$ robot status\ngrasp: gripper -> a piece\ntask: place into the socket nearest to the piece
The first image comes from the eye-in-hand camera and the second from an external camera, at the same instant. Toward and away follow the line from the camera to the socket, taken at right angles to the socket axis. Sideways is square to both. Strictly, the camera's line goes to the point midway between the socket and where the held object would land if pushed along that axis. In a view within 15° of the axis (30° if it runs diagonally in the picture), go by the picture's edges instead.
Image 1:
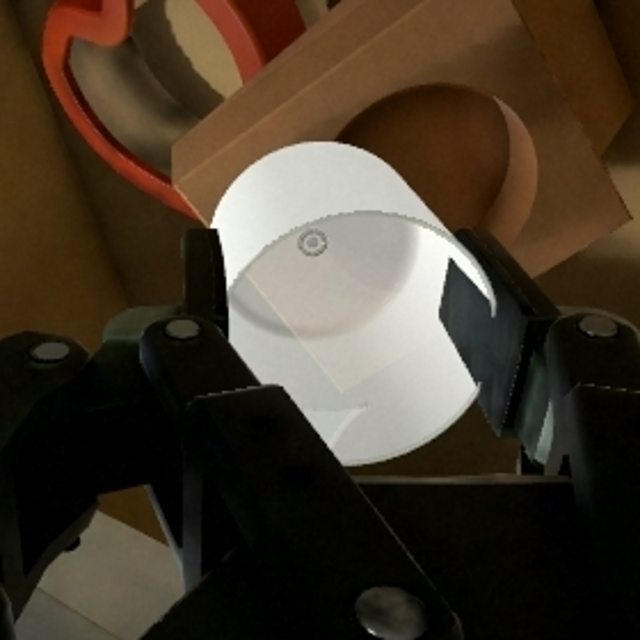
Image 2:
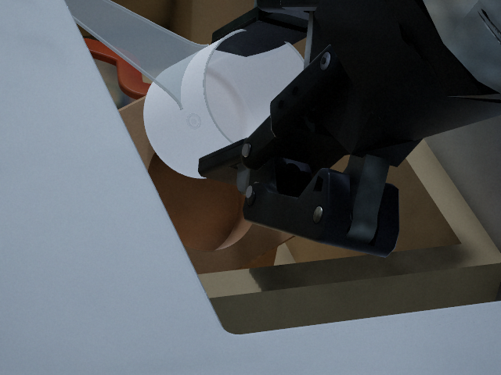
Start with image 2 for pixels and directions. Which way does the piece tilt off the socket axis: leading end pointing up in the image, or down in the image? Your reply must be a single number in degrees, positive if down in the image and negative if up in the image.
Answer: -2

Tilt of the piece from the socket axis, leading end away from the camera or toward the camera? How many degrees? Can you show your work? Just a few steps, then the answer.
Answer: Leading end at [193, 121]
30 mm back along its center line: [234, 103]
If it were straight, that would be at [229, 103]
The difference has a component of 3.9 px away from the camera
At about 2.37 px/mm, that's 3.9 / 2.37 = 1.6 mm
Its back end leans asin(1.6 / 30) = 3° that way, so its leading end points toward the camera
So: Toward, 3 degrees
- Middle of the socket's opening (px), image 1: [424, 194]
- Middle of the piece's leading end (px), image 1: [312, 241]
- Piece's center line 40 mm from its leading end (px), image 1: [345, 324]
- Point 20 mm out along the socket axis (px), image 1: [450, 233]
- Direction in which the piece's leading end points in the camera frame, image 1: [0.00, -0.45, 0.89]
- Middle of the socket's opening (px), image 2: [203, 188]
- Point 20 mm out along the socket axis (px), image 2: [227, 178]
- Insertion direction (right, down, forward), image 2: [-0.47, 0.19, 0.86]
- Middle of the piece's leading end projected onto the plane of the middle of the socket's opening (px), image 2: [188, 123]
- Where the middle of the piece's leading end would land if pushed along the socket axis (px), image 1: [309, 234]
